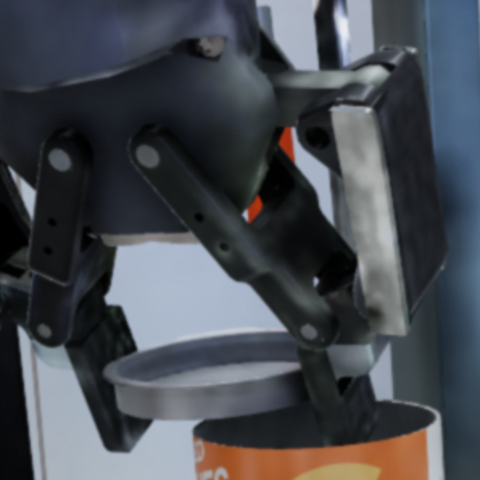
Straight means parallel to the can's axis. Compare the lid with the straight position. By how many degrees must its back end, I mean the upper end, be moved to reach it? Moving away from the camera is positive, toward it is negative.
+3°
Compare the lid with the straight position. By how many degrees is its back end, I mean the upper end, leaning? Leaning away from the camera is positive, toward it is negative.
-3°
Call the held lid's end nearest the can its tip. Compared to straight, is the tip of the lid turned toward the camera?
No
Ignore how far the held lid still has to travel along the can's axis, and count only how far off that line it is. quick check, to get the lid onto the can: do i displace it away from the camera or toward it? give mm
toward the camera, 19.3 mm
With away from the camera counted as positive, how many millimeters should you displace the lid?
-19.3 mm
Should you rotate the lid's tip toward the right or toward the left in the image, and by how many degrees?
Toward the left, 3°
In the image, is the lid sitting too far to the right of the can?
No
